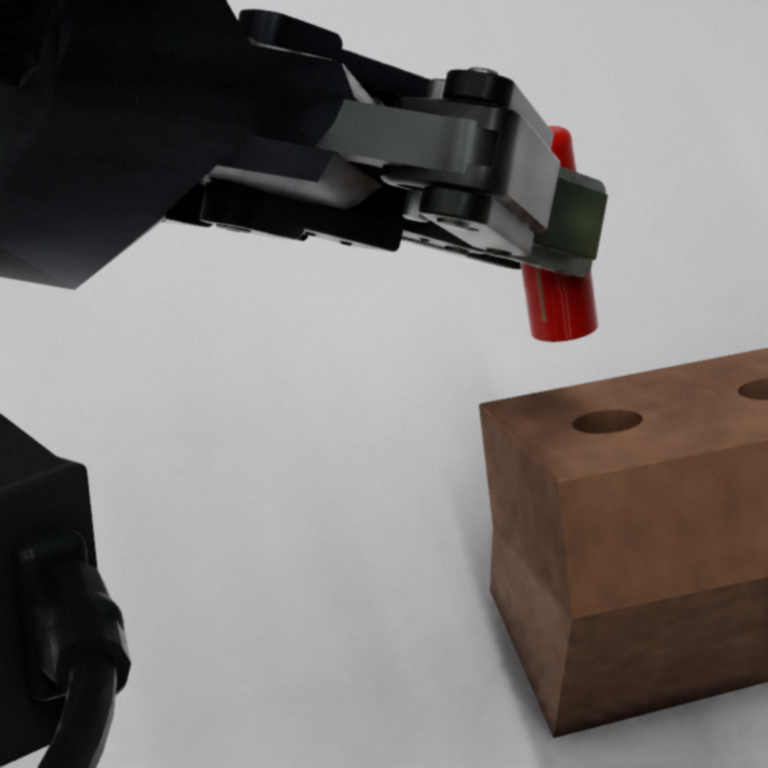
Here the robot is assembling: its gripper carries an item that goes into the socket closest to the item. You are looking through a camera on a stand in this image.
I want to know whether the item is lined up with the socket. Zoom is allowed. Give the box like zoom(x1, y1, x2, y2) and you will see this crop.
zoom(448, 230, 768, 550)
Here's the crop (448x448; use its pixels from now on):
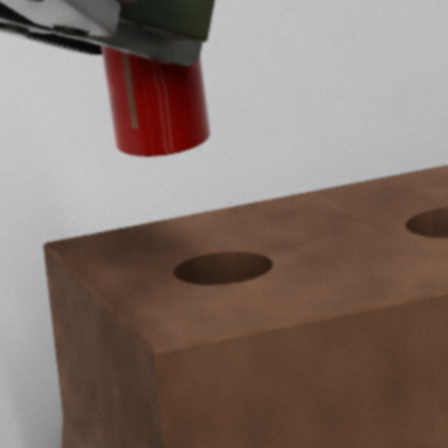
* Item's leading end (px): [163, 140]
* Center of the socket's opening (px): [222, 268]
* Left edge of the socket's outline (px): [172, 273]
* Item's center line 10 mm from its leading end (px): [155, 82]
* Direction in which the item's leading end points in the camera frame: [0.17, 0.93, 0.33]
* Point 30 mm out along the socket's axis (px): [206, 95]
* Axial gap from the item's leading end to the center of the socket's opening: 25.2 mm
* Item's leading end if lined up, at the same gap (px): [208, 123]
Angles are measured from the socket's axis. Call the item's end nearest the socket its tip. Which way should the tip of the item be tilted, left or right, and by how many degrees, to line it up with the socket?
Left, 2 degrees
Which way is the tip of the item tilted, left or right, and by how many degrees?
Right, 2 degrees
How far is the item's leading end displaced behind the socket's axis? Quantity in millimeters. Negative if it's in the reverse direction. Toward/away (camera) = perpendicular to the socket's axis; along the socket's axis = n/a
-7.6
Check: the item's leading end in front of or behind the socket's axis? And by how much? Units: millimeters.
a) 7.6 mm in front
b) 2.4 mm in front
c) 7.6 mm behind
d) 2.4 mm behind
a
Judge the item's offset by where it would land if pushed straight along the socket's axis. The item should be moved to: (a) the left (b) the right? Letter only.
b
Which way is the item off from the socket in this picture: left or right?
left
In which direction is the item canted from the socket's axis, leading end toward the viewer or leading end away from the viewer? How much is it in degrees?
Away, 3 degrees
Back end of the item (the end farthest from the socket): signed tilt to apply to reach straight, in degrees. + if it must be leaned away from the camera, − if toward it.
3°
